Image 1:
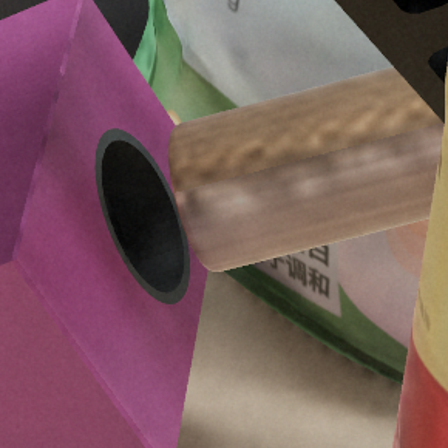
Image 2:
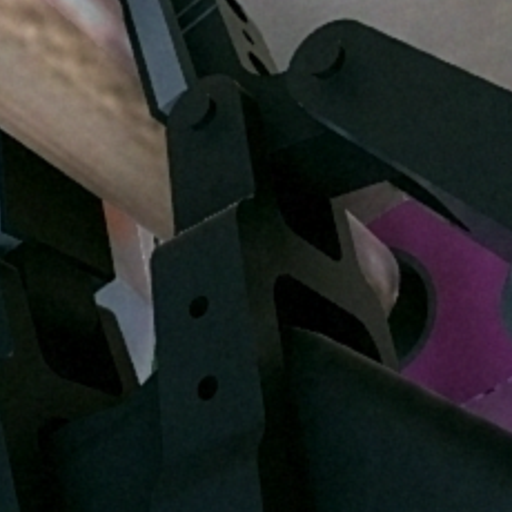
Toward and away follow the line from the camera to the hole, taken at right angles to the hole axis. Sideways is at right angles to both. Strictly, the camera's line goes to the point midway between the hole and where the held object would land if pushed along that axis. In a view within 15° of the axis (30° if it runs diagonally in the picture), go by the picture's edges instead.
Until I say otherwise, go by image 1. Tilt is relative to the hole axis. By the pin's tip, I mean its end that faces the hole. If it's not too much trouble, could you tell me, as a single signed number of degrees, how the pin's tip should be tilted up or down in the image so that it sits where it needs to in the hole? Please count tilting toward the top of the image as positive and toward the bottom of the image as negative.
-6°
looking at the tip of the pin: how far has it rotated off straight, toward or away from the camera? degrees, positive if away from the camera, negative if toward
-8°
